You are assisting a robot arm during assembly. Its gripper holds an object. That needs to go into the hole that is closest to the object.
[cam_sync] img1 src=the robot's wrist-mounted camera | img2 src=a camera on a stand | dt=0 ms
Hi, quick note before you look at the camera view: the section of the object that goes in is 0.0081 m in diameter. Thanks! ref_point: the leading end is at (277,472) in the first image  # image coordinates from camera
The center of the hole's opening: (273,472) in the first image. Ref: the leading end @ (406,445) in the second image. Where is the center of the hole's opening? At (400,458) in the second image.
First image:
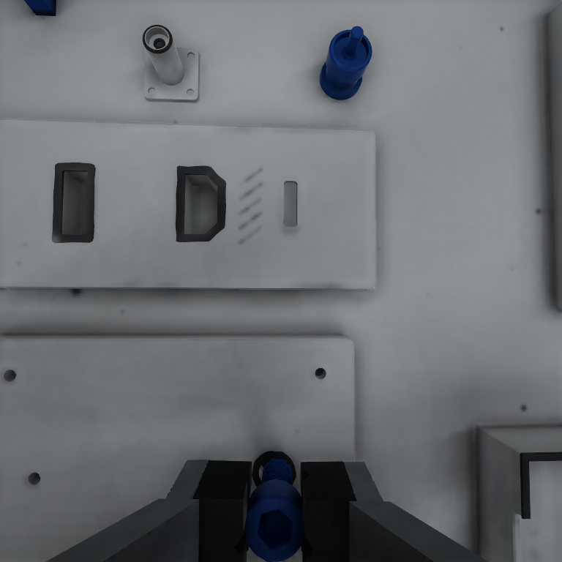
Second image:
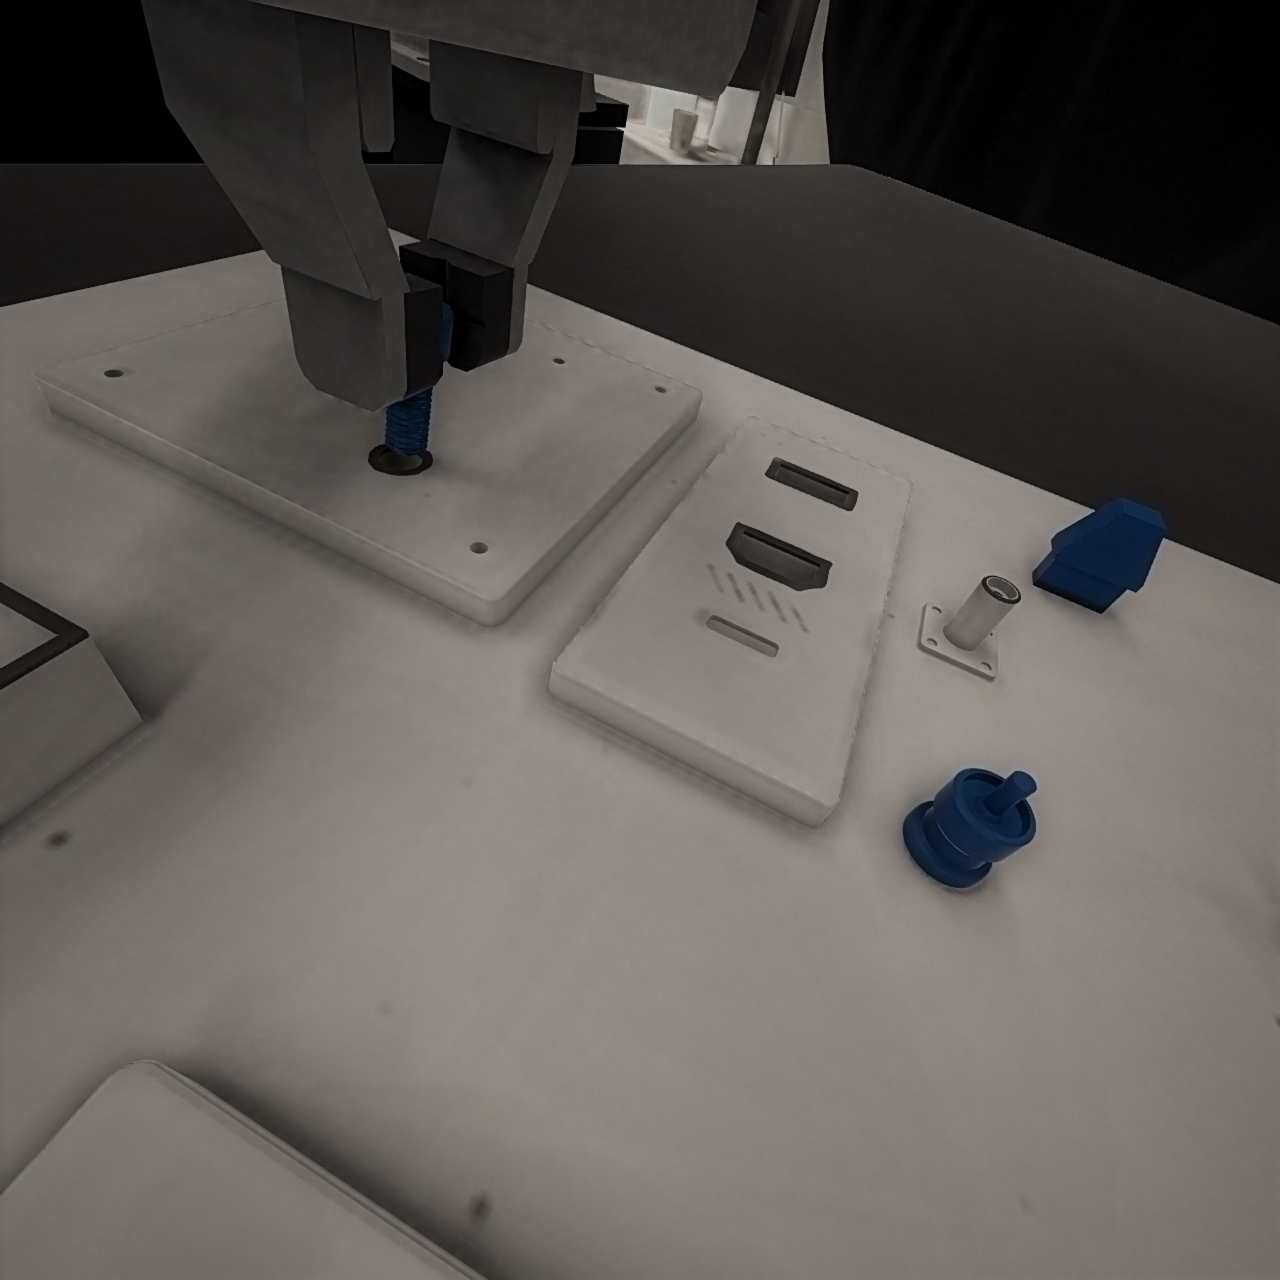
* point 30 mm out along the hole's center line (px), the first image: (278,545)
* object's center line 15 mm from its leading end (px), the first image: (276,497)
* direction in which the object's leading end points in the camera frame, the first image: [0.01, 0.14, 0.99]
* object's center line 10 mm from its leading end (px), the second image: (409,400)
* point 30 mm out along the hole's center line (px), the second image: (389,310)
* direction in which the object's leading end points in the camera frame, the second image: [-0.31, 0.66, 0.68]
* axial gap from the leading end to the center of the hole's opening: 4.4 mm
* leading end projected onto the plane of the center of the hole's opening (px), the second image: (407,464)
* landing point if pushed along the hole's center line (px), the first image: (276,464)
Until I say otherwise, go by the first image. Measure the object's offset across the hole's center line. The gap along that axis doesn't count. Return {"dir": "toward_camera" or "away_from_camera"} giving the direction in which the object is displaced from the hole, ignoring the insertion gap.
{"dir": "toward_camera"}
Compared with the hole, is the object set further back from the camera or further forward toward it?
Further forward
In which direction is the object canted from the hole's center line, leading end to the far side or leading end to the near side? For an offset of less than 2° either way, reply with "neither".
far side
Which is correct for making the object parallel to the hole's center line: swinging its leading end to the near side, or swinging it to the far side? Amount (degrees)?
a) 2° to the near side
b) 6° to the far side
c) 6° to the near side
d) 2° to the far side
c
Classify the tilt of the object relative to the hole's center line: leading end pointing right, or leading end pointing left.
right
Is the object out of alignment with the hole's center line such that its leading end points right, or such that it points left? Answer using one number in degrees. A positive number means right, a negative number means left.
3
